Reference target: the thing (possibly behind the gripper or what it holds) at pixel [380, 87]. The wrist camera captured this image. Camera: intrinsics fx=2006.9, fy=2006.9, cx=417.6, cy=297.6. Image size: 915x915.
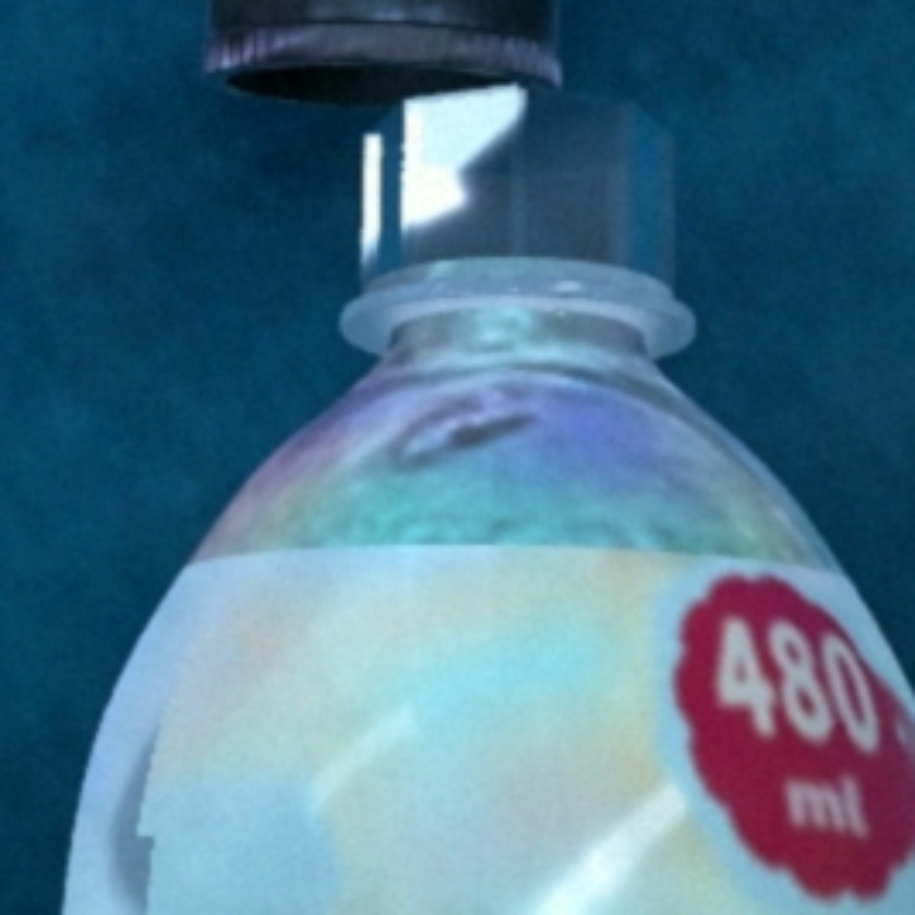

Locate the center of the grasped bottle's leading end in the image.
(518, 136)

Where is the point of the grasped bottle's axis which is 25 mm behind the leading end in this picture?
(515, 427)

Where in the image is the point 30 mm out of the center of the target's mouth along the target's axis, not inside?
(370, 430)

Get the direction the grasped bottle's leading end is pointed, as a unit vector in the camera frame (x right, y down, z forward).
[0.02, -0.97, 0.24]

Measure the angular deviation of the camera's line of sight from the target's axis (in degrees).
82°

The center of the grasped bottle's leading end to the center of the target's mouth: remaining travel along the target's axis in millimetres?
4.6 mm

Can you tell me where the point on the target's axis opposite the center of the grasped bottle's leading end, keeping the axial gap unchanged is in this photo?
(378, 139)

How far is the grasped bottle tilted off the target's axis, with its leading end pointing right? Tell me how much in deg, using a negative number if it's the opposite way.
0

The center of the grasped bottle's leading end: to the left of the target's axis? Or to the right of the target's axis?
right

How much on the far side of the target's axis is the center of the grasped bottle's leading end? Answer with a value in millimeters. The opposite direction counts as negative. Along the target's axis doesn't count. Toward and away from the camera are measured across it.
-5.6

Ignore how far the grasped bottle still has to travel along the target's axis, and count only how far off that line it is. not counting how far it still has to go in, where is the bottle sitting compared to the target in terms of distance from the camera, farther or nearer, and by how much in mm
nearer, 5.6 mm

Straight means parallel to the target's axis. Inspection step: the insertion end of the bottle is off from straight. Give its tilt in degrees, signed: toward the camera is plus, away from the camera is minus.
-12°

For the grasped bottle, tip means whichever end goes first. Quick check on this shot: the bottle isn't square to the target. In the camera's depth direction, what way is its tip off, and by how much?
Away from the camera, 12°
